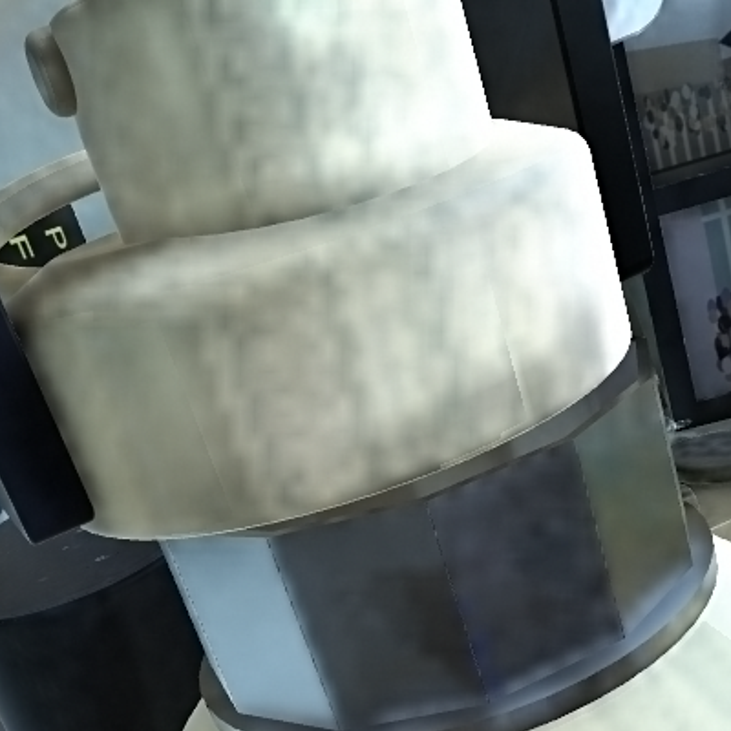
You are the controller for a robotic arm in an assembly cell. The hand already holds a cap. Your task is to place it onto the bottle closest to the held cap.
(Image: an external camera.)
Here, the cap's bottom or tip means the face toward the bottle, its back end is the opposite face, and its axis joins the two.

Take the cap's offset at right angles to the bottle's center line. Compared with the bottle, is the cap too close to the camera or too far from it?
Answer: Too far
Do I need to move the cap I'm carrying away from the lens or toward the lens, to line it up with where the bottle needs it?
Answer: I need to move it toward the lens.
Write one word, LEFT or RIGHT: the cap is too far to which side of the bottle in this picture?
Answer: LEFT
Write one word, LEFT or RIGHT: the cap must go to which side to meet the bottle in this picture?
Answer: RIGHT
